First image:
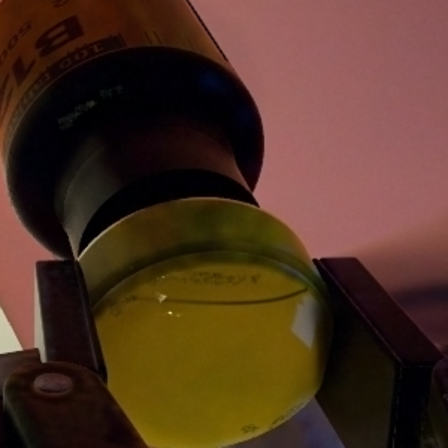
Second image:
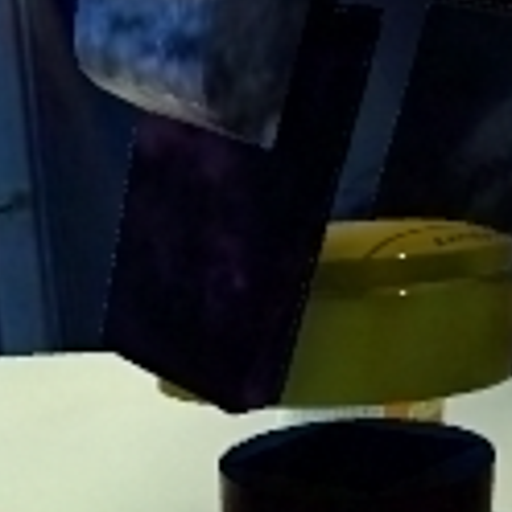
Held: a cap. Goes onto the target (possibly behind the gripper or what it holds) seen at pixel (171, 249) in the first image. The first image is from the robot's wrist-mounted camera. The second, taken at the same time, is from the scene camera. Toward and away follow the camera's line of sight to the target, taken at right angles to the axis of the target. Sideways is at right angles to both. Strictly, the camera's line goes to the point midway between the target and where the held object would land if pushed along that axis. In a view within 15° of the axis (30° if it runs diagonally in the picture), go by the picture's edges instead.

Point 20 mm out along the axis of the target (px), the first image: (206, 329)
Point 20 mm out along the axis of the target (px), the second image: (351, 283)
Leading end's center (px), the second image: (328, 377)

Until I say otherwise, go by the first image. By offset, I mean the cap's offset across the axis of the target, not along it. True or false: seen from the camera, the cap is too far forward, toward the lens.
False

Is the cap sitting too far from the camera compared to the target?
Yes
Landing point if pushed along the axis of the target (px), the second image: (329, 452)
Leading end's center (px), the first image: (187, 298)

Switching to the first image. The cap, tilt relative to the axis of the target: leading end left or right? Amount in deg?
5° right

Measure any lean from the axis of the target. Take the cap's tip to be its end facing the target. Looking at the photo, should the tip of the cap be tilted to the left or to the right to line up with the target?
To the left.
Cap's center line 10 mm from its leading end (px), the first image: (200, 342)
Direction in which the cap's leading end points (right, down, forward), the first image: [-0.04, -0.55, 0.83]
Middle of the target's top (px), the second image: (352, 454)
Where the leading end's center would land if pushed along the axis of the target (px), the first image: (172, 262)
